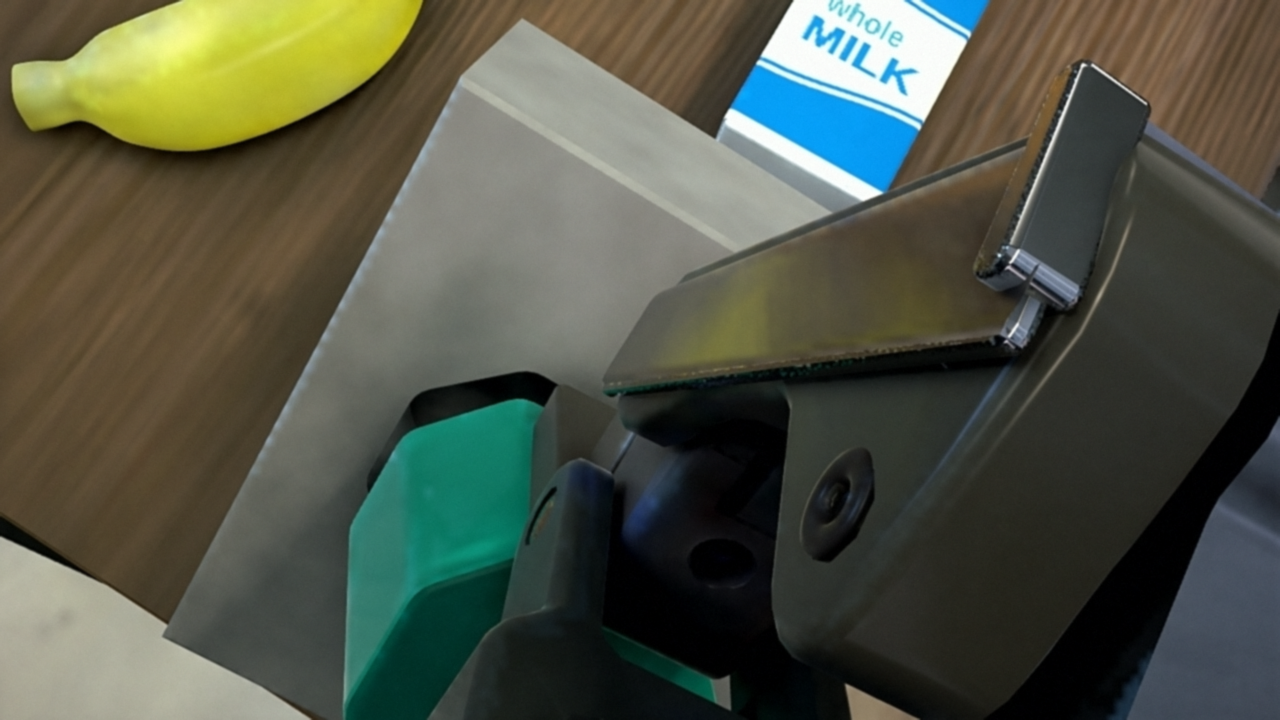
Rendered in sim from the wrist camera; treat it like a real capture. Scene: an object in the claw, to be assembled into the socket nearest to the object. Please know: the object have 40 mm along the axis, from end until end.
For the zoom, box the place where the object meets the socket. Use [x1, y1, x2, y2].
[290, 230, 780, 720]
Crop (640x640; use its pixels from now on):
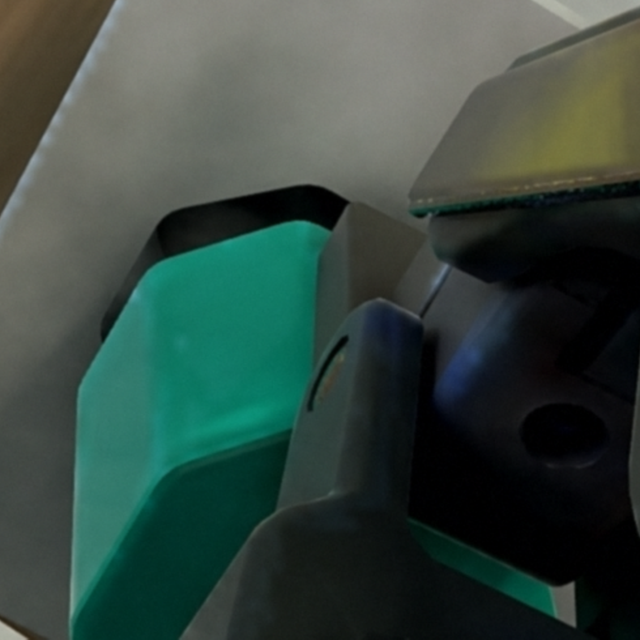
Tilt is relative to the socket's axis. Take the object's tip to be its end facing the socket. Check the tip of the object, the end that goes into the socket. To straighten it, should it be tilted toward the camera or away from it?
Toward the camera
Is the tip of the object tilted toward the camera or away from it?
away
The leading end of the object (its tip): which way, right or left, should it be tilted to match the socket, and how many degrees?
Right, 15°
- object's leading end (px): (273, 399)
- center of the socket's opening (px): (291, 362)
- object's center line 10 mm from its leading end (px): (284, 448)
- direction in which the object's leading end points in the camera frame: [-0.22, -0.34, 0.92]
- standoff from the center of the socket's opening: 7 mm
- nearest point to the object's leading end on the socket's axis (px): (279, 400)
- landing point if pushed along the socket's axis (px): (286, 361)
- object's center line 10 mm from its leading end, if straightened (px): (254, 456)
